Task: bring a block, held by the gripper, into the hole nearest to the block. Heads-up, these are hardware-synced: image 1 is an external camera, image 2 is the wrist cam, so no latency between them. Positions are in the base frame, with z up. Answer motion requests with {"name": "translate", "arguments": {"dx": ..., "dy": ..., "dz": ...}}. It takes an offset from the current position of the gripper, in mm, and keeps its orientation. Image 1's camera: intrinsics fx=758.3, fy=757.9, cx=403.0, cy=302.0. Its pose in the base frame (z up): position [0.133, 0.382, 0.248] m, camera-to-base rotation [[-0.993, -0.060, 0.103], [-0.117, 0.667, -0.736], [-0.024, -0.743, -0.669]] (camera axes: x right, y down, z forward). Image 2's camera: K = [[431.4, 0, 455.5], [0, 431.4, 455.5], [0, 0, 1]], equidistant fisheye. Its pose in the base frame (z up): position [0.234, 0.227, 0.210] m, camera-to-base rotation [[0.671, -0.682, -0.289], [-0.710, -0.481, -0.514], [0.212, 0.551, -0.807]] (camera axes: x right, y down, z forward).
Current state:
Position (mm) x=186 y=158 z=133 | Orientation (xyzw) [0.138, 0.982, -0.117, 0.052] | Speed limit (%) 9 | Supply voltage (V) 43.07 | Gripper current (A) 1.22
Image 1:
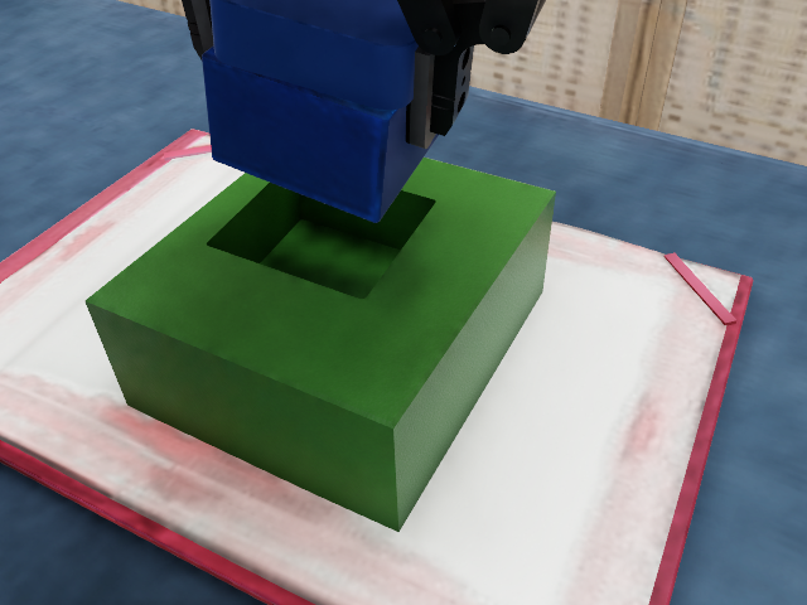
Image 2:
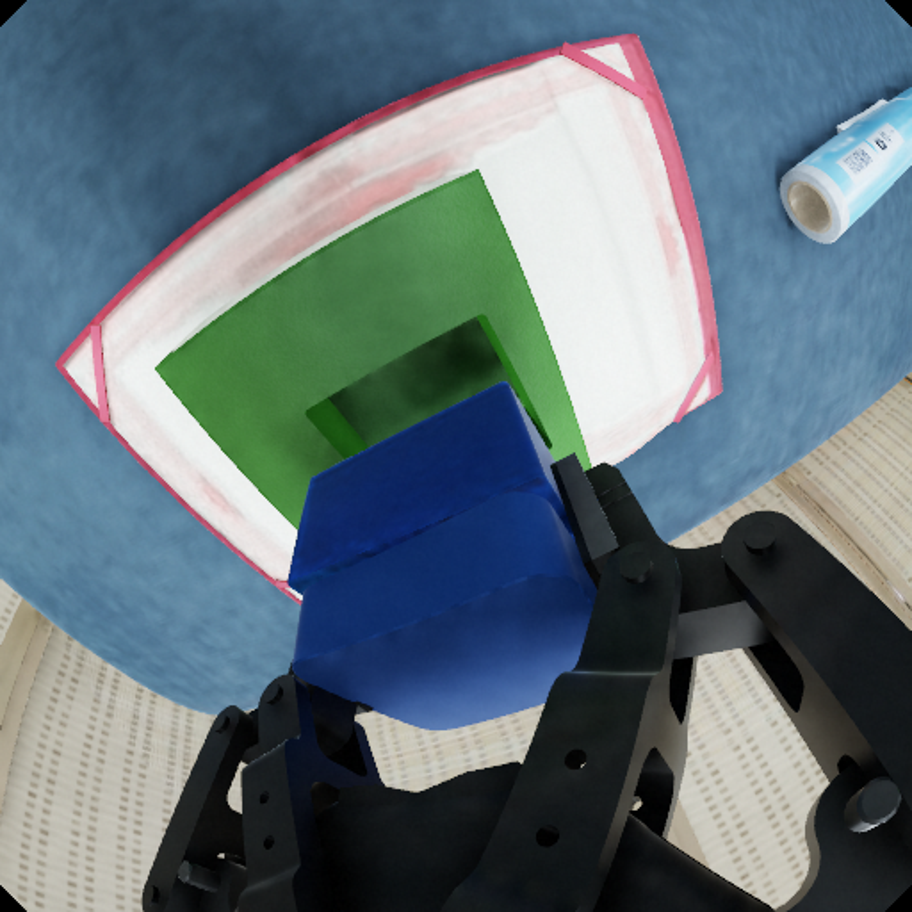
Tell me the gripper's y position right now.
158 mm
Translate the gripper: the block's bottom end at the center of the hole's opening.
{"name": "translate", "arguments": {"dx": 4, "dy": 3, "dz": -29}}
